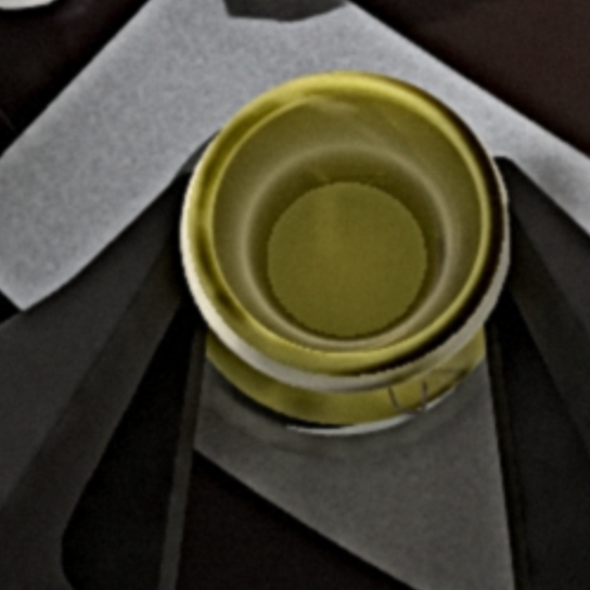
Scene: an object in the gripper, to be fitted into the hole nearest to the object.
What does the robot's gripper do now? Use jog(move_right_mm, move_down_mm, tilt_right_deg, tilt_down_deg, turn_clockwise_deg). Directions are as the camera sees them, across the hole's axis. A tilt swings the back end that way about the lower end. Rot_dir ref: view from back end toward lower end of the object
jog(-0.5, 1.0, 9, -6, 0)
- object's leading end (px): [346, 260]
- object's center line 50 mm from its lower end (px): [341, 233]
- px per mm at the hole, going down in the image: 5.5
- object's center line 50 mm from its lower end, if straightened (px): [406, 192]
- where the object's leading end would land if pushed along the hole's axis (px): [342, 265]
